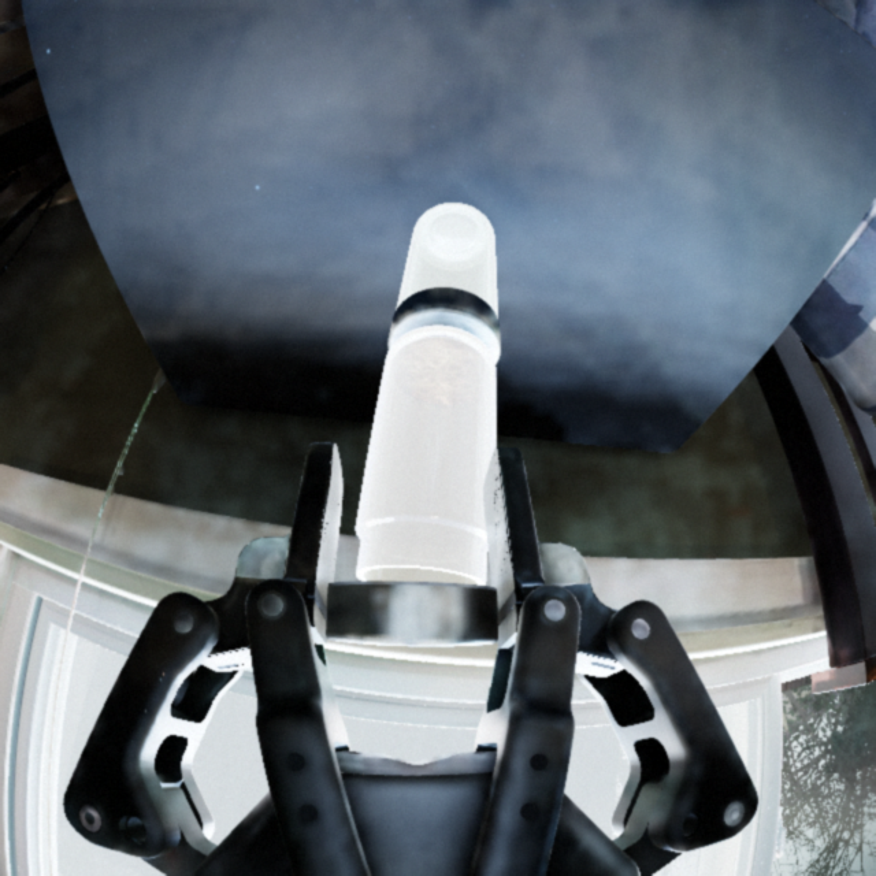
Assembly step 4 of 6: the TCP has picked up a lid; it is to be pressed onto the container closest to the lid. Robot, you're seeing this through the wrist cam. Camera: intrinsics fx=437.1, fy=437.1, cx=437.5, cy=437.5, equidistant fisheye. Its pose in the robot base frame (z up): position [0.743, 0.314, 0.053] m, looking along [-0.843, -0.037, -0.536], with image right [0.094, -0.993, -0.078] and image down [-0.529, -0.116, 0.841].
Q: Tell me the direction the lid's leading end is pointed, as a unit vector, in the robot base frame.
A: [0.12, 0.08, -0.99]

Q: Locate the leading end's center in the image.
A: (411, 590)

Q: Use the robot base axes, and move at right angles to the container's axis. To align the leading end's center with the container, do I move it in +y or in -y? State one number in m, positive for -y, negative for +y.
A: 0.003

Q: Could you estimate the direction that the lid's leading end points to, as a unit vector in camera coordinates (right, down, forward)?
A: [0.01, -0.90, 0.43]

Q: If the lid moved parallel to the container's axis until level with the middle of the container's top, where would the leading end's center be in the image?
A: (413, 567)

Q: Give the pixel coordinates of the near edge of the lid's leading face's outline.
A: (412, 581)

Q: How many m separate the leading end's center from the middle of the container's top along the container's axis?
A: 0.006 m

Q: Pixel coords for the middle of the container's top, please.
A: (420, 583)

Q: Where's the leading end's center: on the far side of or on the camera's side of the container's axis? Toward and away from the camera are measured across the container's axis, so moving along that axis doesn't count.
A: camera's side

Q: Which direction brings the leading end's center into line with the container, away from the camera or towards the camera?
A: away

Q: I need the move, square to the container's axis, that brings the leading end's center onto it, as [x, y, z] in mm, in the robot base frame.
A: [-16.7, -2.7, 0.0]

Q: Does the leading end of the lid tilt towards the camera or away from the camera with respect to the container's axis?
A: towards

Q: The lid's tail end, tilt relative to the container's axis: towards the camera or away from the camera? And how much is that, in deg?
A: away, 7 deg

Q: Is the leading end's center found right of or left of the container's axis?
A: left

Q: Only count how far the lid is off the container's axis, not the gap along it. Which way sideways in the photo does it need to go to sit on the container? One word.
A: right

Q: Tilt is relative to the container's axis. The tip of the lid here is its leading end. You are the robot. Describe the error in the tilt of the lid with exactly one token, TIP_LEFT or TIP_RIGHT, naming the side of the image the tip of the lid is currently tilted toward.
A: TIP_LEFT

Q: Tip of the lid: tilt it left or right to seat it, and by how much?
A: Right by 5°

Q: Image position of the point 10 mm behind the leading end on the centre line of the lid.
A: (410, 629)

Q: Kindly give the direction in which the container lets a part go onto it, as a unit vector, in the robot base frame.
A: [0.00, 0.00, -1.00]
